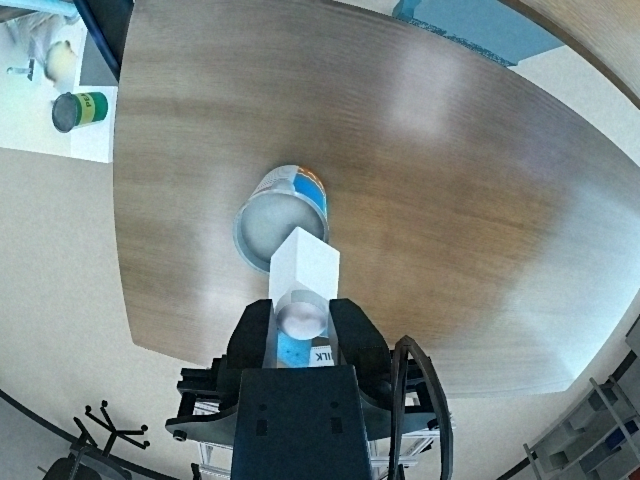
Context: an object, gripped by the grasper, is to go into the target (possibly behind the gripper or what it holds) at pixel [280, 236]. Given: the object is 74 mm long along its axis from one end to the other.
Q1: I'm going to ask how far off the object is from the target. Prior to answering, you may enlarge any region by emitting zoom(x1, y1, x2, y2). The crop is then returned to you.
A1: zoom(180, 130, 440, 390)
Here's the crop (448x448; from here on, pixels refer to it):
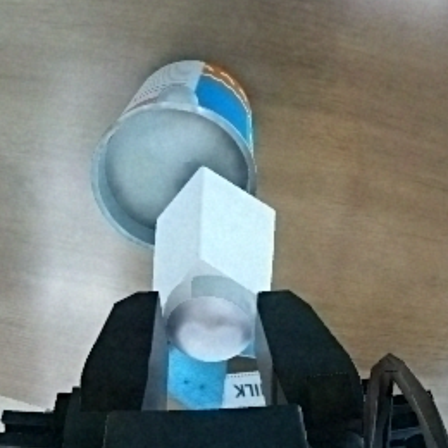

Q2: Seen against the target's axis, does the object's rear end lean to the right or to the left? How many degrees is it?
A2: 0 degrees

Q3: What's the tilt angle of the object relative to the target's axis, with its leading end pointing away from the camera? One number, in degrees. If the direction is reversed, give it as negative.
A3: 1

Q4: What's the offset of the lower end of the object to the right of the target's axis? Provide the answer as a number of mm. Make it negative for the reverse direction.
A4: 20

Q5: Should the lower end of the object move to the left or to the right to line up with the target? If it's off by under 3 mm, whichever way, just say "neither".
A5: left

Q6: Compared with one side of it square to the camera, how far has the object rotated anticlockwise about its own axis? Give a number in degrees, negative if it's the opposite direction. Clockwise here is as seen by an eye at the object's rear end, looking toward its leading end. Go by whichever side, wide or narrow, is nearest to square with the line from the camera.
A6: -30

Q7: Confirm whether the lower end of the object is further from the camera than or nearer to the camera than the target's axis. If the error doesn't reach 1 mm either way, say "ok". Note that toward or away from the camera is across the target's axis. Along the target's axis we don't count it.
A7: further

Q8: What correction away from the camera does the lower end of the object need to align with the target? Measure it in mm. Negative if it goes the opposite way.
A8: -10

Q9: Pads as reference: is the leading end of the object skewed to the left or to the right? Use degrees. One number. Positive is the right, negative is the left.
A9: 4

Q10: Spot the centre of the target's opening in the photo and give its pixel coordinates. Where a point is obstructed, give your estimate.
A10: (172, 183)

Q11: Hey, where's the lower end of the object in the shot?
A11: (216, 216)

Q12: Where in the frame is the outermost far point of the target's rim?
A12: (162, 247)

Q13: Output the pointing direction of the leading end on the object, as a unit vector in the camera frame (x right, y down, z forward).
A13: [0.00, -0.42, 0.91]

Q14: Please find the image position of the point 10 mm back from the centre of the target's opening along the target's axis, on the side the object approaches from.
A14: (169, 194)

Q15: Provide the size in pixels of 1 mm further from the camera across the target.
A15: 2.3

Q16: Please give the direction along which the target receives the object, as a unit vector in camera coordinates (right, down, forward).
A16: [0.00, -0.43, 0.90]

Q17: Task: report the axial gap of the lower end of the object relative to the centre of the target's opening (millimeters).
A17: 1

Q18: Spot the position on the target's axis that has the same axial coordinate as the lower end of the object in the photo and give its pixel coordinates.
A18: (171, 184)

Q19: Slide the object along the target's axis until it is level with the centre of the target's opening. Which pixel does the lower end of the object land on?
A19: (216, 214)
